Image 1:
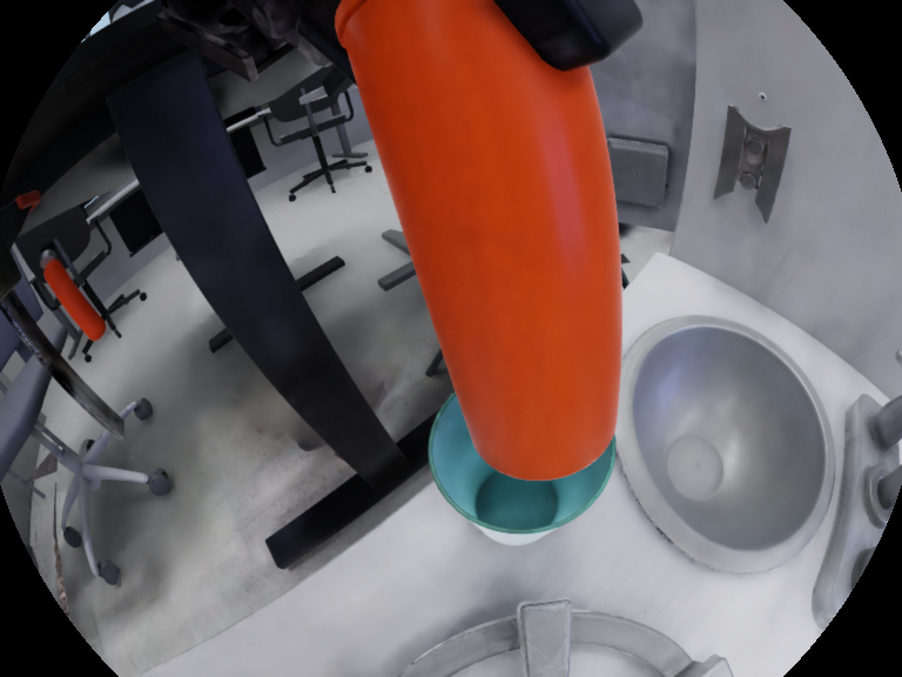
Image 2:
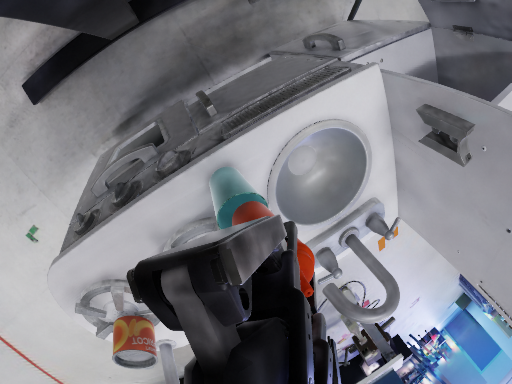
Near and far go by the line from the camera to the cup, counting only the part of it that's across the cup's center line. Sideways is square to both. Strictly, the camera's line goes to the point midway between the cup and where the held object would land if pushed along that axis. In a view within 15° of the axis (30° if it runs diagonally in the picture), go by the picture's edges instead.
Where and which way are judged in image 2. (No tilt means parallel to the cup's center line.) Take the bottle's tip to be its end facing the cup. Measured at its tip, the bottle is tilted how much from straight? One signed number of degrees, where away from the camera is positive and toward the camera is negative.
+15°

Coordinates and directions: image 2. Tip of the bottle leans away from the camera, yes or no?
Yes

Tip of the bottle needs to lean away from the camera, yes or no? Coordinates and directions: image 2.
No

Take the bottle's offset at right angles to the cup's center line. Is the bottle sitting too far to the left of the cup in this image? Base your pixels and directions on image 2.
No

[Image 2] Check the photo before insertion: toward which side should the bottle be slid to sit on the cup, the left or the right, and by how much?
The left, 4.4 mm

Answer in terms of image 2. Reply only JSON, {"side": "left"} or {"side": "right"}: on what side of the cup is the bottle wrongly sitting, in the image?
{"side": "right"}

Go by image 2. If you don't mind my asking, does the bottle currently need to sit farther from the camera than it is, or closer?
closer
